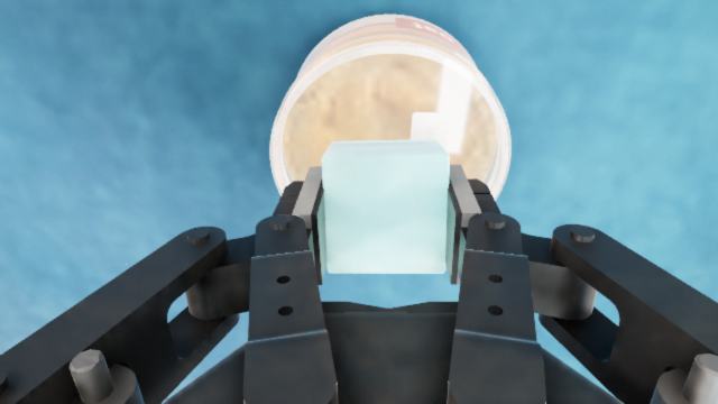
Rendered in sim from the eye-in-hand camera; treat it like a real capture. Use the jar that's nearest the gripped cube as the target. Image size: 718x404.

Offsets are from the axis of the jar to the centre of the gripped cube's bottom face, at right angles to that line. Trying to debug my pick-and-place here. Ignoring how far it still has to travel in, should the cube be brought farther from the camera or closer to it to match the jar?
Closer
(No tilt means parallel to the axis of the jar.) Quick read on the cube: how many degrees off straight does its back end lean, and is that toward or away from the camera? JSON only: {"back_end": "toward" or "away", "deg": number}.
{"back_end": "toward", "deg": 18.1}
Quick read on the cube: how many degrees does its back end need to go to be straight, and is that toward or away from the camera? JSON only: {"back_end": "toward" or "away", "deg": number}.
{"back_end": "away", "deg": 18.1}
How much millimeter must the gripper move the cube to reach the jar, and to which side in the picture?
1.7 mm to the right
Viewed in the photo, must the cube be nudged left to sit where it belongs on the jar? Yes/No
No
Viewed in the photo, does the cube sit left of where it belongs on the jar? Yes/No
Yes
